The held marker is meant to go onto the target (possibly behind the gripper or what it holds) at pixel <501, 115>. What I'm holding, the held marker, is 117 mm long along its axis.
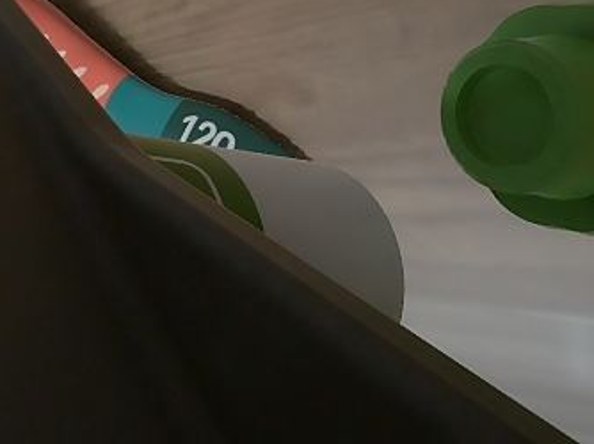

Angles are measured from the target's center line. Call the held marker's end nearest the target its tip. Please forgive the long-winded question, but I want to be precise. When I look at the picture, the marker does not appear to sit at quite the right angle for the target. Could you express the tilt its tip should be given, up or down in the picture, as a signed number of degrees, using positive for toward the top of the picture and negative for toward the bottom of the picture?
+7°
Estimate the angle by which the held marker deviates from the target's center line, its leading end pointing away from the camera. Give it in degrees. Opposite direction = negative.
4
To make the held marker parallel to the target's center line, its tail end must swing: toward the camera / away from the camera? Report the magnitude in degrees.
away, 4°
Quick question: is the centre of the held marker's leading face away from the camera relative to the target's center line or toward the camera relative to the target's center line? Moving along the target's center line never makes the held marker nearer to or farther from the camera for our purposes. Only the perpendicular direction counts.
away
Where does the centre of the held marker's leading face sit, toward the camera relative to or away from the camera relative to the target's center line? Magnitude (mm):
away, 14.4 mm
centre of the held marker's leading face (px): (309, 276)
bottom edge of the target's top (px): (515, 195)
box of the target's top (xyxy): [433, 38, 579, 195]
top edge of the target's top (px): (488, 38)
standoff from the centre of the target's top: 5.1 mm
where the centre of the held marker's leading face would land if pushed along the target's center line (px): (355, 270)
